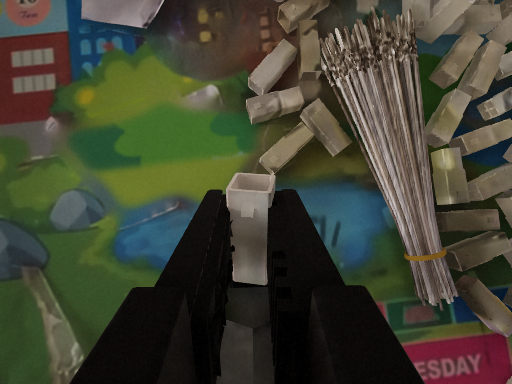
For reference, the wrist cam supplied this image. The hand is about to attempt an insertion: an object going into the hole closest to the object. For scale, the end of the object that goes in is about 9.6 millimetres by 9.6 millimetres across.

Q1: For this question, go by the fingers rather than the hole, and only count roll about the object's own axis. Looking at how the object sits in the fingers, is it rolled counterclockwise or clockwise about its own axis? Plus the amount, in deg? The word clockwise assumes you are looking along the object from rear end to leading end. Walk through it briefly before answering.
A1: Across its leading end, its midline runs from (236, 269) to (269, 273)
Square in the fingers, that would run from (235, 271) to (269, 271)
So it's rolled about 10° clockwise
Answer: 10° clockwise
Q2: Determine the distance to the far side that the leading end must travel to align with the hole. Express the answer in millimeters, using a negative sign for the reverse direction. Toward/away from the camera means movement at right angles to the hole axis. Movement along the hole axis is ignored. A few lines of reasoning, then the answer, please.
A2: Leading end at (252, 271), hole at (251, 276)
Gap along the axis ≈ 2.5 mm
Pushed straight in, it lands at (252, 280)
Its miss has a component of 3.9 px to the near side
Scale that way ≈ 1.77 px/mm
Offset = 3.9 / 1.77 = 2.2 mm
Answer: 2.2
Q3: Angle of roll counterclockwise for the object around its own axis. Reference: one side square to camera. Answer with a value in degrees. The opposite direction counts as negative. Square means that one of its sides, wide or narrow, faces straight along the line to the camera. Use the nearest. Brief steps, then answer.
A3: Across its leading end, its midline runs from (236, 269) to (269, 273)
Square to the camera, that would run from (235, 271) to (269, 270)
So it's rolled about 11° clockwise
Answer: -11
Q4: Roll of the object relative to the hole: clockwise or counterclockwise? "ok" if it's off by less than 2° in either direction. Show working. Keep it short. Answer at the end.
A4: Across its leading end, its midline runs from (236, 269) to (269, 273)
Matched to the hole, that would run from (235, 271) to (269, 270)
So it's rolled about 11° clockwise
Answer: Clockwise
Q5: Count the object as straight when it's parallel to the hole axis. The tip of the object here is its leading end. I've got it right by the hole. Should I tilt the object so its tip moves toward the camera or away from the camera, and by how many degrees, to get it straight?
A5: Tip toward the camera, 17°
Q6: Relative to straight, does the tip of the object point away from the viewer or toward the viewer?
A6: away
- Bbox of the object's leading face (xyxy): [232, 258, 271, 285]
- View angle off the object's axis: 47°
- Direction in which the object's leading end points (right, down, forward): [0.00, 0.89, 0.45]
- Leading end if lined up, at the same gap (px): (251, 267)
